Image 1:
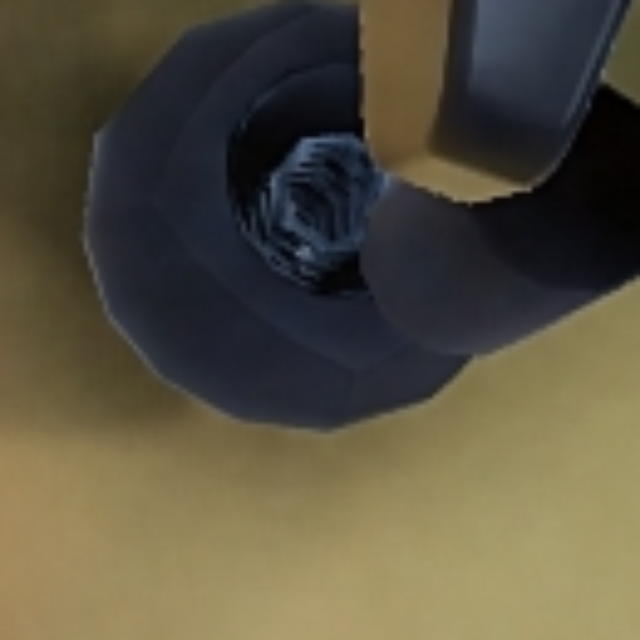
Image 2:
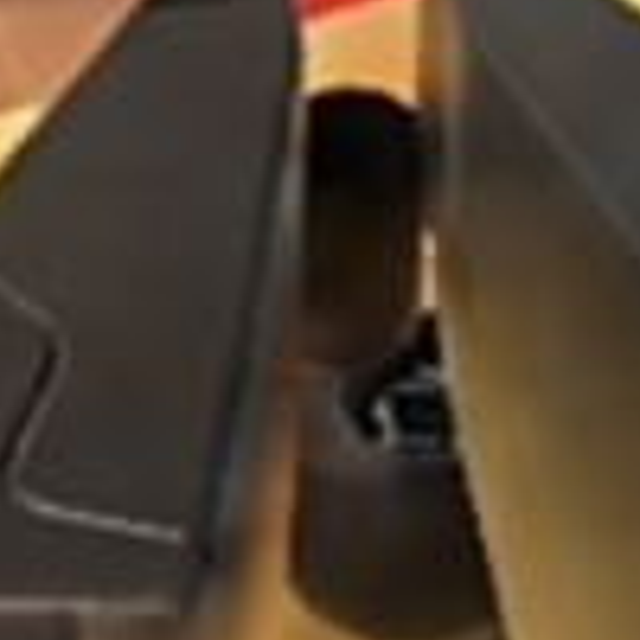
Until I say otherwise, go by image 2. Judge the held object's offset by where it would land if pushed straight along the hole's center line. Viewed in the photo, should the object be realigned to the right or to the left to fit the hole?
Right
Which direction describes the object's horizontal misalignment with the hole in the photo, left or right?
Left
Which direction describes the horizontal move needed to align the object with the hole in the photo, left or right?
Right
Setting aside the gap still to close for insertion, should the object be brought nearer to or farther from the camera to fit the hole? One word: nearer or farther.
nearer
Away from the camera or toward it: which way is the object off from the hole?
away
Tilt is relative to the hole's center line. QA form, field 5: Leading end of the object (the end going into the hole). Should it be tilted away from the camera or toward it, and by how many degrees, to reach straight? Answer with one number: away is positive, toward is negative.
-2°
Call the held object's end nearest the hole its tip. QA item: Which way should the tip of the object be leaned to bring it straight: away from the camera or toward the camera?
The tip should be leaned 2° toward the camera.
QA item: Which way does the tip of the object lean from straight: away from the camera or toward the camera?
The tip leans 2° away from the camera.
